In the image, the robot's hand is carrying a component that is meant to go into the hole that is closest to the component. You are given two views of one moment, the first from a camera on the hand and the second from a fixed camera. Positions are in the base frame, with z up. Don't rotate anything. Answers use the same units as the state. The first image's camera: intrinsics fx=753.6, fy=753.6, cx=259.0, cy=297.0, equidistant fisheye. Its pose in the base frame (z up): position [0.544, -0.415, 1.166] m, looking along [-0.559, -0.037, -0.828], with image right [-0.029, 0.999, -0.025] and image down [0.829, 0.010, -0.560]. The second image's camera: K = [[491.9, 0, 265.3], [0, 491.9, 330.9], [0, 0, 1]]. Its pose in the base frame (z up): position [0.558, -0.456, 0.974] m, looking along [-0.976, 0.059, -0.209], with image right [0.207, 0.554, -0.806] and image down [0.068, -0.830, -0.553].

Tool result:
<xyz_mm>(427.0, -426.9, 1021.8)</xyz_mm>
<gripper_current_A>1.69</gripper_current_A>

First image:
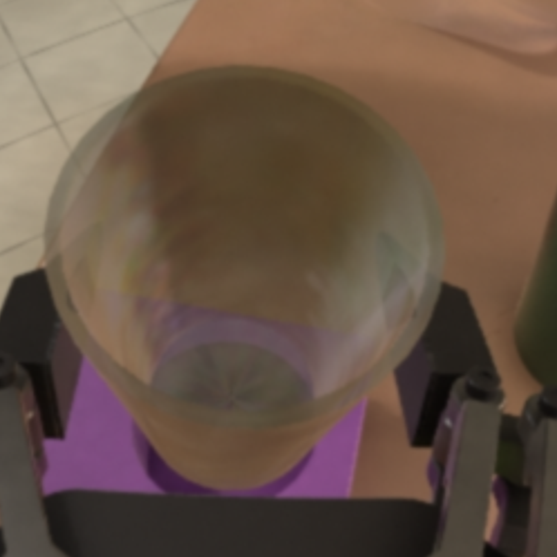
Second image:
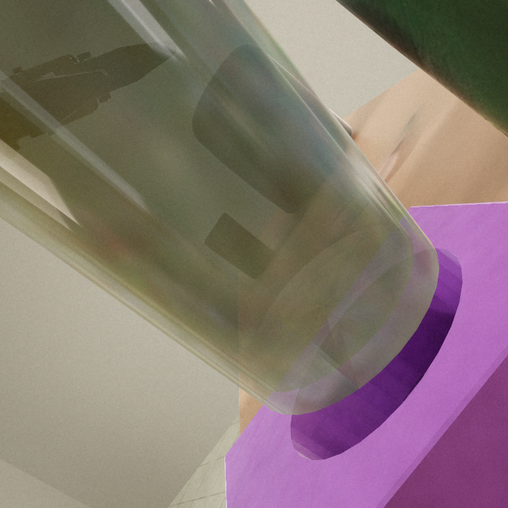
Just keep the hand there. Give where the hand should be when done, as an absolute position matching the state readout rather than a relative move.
(427.0, -426.9, 1021.8)

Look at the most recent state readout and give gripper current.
1.69 A
